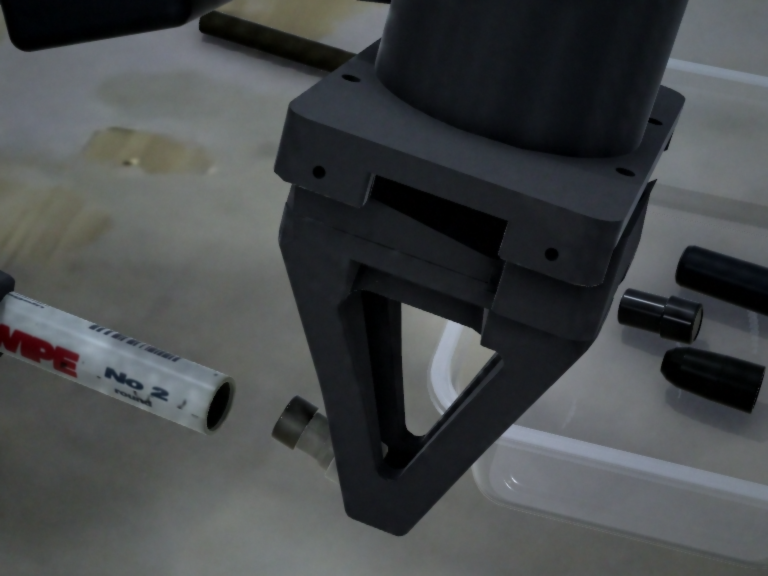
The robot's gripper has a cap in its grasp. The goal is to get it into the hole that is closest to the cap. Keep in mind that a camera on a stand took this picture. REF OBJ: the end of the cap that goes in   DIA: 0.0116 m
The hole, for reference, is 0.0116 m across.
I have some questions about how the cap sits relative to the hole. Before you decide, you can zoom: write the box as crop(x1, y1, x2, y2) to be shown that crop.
crop(150, 280, 360, 490)
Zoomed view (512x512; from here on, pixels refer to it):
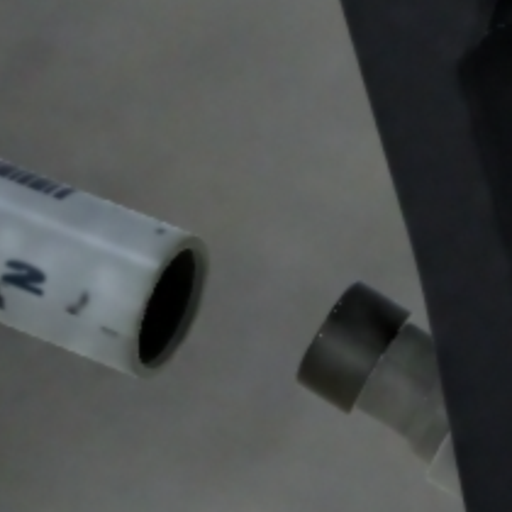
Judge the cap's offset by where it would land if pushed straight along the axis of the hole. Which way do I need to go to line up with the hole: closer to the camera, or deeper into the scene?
Closer to the camera.
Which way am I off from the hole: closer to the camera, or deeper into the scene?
Deeper into the scene.
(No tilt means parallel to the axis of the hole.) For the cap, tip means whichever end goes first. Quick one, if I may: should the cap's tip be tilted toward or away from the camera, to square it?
Away
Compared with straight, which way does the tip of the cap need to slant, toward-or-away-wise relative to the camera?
Away from the camera
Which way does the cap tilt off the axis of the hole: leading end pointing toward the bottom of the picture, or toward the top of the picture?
Up
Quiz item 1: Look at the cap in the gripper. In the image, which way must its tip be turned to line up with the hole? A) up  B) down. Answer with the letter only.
B
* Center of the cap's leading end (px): (325, 329)
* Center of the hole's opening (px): (172, 308)
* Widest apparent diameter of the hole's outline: 128 px
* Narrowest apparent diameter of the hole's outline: 47 px
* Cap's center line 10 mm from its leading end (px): (415, 385)
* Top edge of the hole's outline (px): (196, 248)
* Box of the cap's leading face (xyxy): [292, 277, 358, 382]
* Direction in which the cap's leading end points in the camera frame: [-0.85, -0.51, 0.09]
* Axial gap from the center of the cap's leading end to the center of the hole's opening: 14.3 mm
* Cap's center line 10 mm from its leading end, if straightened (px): (419, 366)
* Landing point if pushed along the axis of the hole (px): (193, 278)
